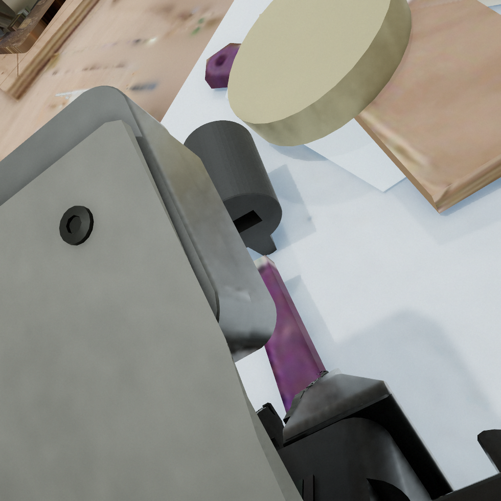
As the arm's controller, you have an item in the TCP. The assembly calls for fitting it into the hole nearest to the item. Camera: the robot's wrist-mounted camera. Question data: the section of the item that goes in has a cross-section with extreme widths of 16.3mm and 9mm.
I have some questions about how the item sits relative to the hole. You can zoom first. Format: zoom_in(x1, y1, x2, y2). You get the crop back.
zoom_in(100, 160, 340, 400)
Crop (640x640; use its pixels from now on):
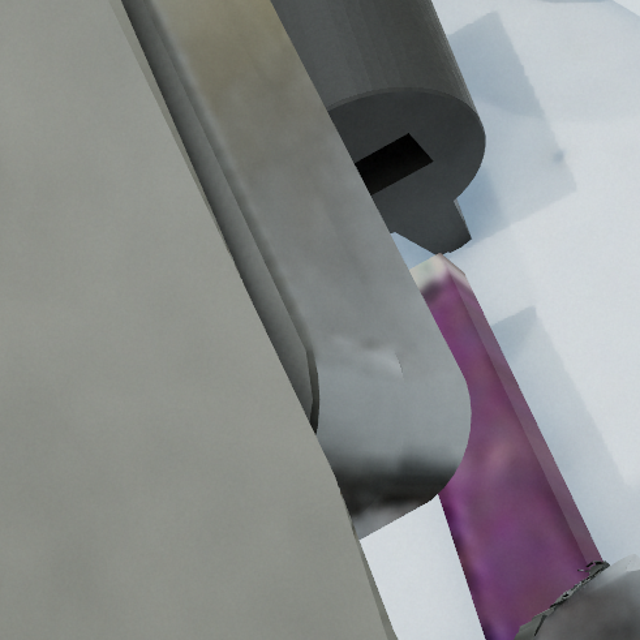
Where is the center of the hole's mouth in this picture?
(378, 171)
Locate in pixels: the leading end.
(417, 279)
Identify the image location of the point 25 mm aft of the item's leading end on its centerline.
(467, 404)
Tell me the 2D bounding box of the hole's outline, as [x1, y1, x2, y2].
[322, 133, 433, 207]
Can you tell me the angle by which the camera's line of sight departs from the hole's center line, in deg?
52°
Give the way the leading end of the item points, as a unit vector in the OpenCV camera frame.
[-0.30, -0.76, 0.57]
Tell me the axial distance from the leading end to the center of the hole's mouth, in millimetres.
17.6 mm
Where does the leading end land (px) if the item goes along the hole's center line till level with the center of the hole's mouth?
(391, 200)
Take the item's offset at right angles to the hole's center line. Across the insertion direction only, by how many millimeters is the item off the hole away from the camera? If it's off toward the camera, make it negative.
+9.3 mm
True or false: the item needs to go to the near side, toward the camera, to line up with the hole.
True
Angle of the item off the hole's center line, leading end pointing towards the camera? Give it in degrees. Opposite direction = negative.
-1
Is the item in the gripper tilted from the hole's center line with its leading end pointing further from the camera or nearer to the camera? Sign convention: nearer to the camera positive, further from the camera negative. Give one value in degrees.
-1
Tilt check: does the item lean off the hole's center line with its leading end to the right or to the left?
left
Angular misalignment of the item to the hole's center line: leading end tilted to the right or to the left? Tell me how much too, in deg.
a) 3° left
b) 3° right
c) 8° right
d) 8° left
a
